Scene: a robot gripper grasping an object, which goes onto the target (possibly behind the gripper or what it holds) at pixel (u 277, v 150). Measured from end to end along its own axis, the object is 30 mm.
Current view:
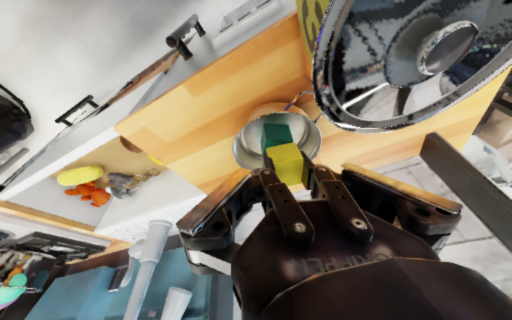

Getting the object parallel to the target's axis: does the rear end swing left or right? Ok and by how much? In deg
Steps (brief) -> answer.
Leading end at (281, 156)
20 mm back along its center line: (286, 168)
If it were straight, that would be at (285, 171)
The difference has a component of 1.4 px right
At about 1.07 px/mm, that's 1.4 / 1.07 = 1.3 mm
Its rear end leans asin(1.3 / 20) = 4° that way, so its leading end points left
So: left, 4°
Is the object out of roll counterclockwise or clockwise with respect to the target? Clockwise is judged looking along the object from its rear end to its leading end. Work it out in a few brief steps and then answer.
Across its leading end, its midline runs from (268, 159) to (295, 153)
Matched to the target, that would run from (268, 156) to (295, 157)
So it's rolled about 17° counterclockwise
So: counterclockwise
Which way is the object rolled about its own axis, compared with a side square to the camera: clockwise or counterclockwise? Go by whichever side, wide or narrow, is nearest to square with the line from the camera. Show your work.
Across its leading end, its midline runs from (268, 159) to (295, 153)
Square to the camera, that would run from (268, 161) to (295, 152)
So it's rolled about 9° clockwise
So: clockwise
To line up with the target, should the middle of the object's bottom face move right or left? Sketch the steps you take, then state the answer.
Leading end at (281, 156), target at (277, 150)
Gap along the axis ≈ 13.6 mm
Pushed straight on, it lands at (279, 147)
Its miss has a component of 3.2 px right
Scale that way ≈ 0.92 px/mm
Offset = 3.2 / 0.92 = 3.5 mm
So: left
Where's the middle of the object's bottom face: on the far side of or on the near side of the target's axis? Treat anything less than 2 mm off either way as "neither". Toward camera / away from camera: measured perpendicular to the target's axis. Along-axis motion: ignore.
near side
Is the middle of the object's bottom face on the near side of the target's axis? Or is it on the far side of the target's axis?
near side
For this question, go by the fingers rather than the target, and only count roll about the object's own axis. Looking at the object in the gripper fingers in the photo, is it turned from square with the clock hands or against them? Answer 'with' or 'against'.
against
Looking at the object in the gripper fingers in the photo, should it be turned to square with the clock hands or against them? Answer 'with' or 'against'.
with
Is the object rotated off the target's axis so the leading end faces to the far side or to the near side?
far side
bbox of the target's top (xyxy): [262, 139, 293, 159]
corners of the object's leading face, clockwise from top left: (265, 147), (294, 141), (296, 164), (270, 170)
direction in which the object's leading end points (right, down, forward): [-0.07, -0.56, 0.83]
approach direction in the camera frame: [-0.06, -0.74, 0.67]
